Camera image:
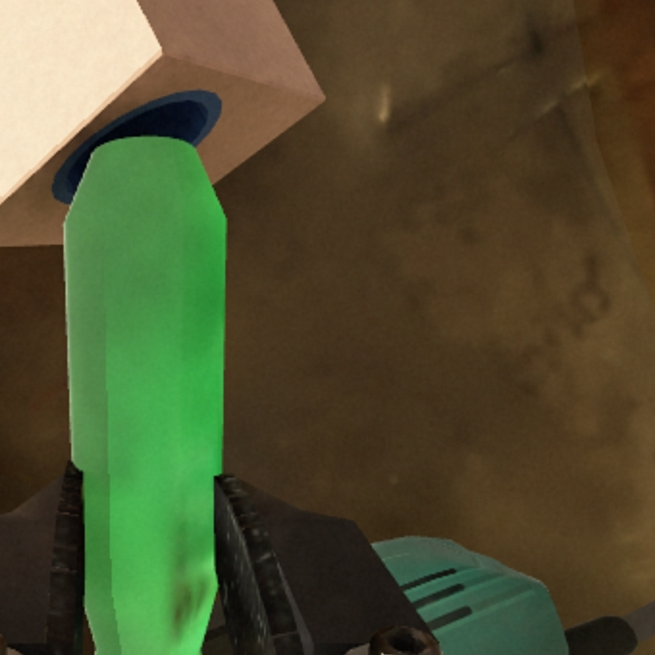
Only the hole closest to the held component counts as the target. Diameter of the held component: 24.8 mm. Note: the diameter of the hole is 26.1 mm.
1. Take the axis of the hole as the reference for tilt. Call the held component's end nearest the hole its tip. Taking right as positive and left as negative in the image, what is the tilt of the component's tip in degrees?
25.9°
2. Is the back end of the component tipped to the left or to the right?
left
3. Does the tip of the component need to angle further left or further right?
Further left
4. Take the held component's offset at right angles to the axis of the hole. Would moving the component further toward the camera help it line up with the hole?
No
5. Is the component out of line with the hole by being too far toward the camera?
Yes
